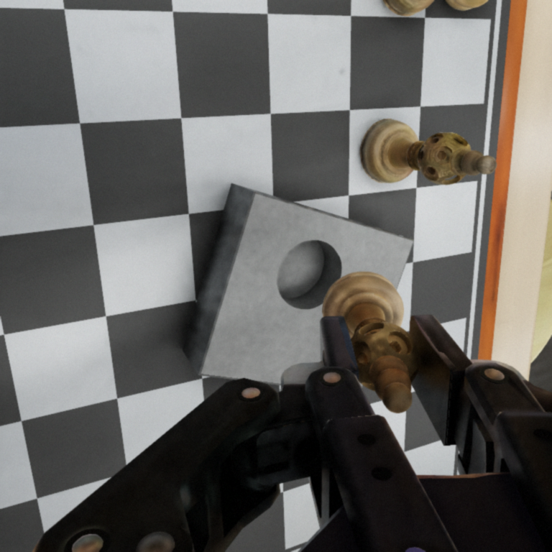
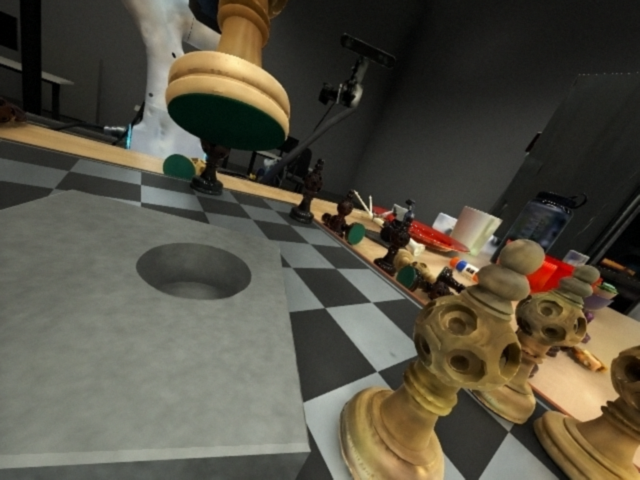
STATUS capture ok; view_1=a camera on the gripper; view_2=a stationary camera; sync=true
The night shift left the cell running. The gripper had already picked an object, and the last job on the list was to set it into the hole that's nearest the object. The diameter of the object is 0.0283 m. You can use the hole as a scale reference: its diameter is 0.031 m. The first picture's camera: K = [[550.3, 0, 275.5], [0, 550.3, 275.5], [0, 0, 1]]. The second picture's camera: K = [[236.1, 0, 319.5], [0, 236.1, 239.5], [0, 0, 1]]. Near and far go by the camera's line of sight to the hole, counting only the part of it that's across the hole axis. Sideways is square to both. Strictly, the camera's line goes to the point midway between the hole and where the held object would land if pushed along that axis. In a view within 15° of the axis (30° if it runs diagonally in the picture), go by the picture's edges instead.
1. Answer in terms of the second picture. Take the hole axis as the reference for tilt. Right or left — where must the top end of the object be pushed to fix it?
It must be pushed to the right.

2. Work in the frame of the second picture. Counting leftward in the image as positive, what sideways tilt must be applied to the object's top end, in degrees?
-6.5°

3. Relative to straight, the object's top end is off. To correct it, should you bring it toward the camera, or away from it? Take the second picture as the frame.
toward

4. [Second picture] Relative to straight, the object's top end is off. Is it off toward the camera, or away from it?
away

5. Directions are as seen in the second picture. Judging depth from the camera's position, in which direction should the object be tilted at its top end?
Toward the camera's position
